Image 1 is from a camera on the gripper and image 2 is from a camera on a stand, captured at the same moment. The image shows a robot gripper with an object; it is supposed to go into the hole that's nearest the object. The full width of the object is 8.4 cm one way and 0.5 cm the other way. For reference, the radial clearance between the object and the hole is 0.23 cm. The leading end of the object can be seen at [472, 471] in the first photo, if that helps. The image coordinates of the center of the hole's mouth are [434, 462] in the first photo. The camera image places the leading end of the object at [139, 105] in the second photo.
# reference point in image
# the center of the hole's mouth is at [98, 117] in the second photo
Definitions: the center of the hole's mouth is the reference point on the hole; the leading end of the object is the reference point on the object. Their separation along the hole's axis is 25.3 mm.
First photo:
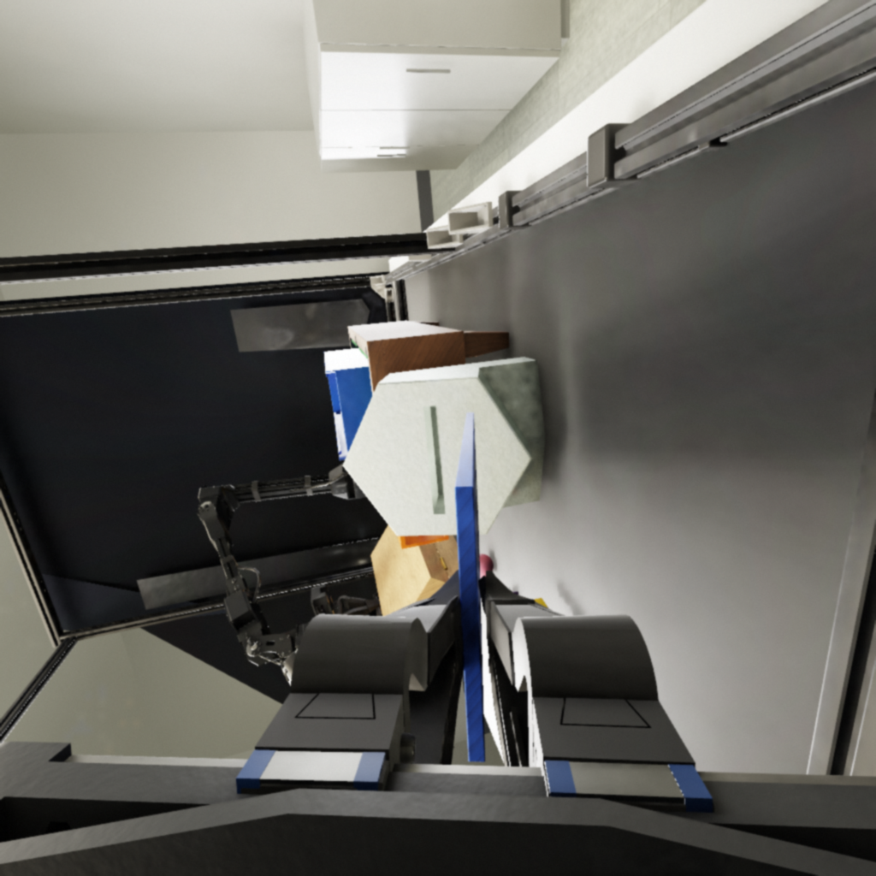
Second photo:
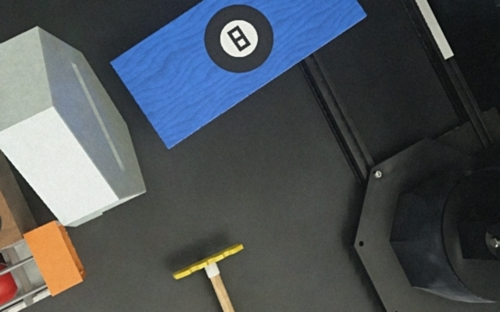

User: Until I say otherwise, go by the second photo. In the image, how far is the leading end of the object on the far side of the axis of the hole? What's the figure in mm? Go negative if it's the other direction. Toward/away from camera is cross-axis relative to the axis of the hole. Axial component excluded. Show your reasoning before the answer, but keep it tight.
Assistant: The second photo: leading end at [139, 105], hole at [98, 117]
The first photo: leading end at [472, 471], hole at [434, 462]
Let g be the gap along the axis, d the offset away from the second photo's camera, and s the offset downward in the second photo
s ≈ 5.5 mm
In the second photo it looks 32.2 mm out along the axis: 0.96 g + 0.26 d = 32.2
In the first photo it looks 27.6 mm across the axis (right is positive): 0.83 d + 0.56 s = 27.6
Solving: g = 25.5 mm, d = 29.5 mm
Answer: 29.5
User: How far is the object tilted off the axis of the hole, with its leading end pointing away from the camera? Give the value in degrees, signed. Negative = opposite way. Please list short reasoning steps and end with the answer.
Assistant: If it were straight, the object would be seen about 80° from end-on
It's seen about 84° from end-on
Its rear end leans 84 - 80 = 4° farther from the camera, so its leading end points closer to the camera
Answer: -4
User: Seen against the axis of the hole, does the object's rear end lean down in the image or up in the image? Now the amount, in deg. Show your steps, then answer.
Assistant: Leading end at [139, 105]
50 mm back along its center line: [191, 71]
If it were straight, that would be at [195, 79]
The difference has a component of 8.9 px up in the image
At about 1.27 px/mm, that's 8.9 / 1.27 = 7.0 mm
Its rear end leans asin(7.0 / 50) = 8° that way, so its leading end points down in the image
Answer: 8° up
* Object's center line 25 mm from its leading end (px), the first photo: [472, 480]
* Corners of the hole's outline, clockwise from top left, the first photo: [423, 406], [435, 405], [445, 514], [433, 514]
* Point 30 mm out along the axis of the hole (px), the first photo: [429, 477]
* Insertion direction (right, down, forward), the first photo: [0.11, -0.31, 0.94]
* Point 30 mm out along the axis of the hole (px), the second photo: [135, 99]
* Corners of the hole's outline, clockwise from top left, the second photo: [70, 62], [75, 64], [125, 171], [122, 171]
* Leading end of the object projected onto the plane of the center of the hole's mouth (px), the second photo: [111, 119]
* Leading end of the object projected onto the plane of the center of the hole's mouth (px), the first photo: [474, 459]
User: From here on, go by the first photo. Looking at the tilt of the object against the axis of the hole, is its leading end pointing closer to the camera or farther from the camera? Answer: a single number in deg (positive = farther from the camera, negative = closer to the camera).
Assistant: 9
